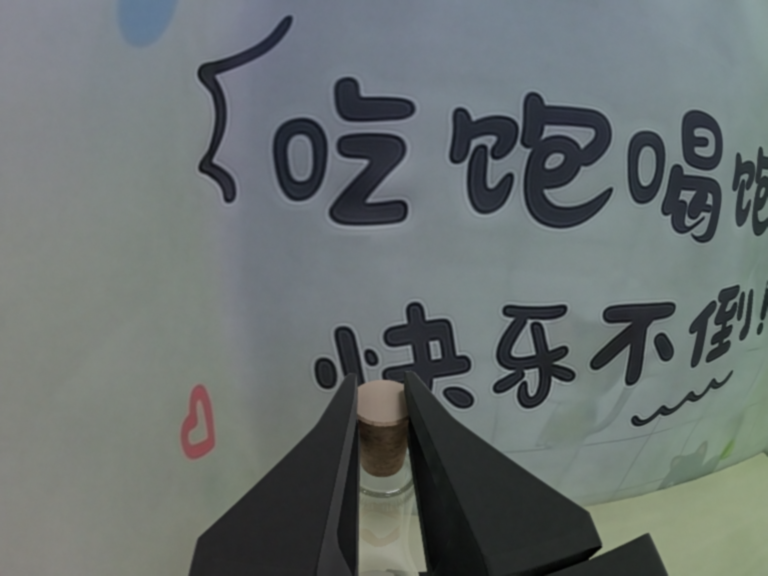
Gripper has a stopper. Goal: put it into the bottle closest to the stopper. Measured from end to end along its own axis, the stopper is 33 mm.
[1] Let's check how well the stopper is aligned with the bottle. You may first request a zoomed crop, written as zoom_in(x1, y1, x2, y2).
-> zoom_in(310, 380, 460, 530)
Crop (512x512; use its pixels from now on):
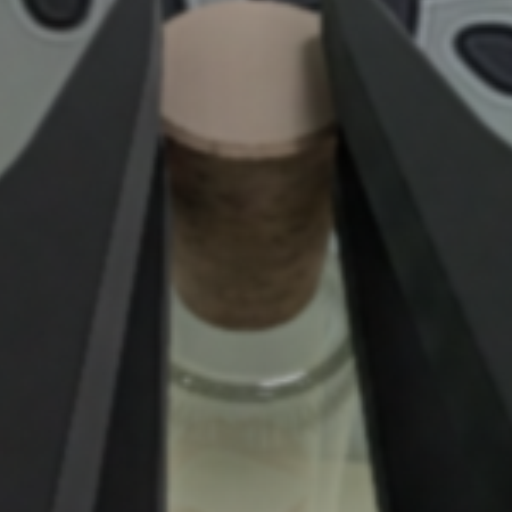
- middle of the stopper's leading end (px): (245, 278)
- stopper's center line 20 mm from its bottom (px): (248, 162)
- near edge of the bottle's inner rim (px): (244, 375)
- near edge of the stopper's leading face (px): (243, 337)
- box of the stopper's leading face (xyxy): [171, 224, 319, 336]
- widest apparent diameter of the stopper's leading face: 149 px
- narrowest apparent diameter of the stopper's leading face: 112 px
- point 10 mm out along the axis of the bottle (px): (247, 244)
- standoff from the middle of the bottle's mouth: 2.0 mm
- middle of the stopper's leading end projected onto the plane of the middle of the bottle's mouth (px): (245, 289)
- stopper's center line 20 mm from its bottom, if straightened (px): (248, 158)
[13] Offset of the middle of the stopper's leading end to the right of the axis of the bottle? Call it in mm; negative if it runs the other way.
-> -0.1
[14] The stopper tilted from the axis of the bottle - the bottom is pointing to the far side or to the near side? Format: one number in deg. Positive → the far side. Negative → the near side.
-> +2
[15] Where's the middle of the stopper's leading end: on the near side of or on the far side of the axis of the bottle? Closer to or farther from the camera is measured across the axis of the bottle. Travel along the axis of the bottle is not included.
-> far side
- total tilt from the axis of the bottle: 2 degrees
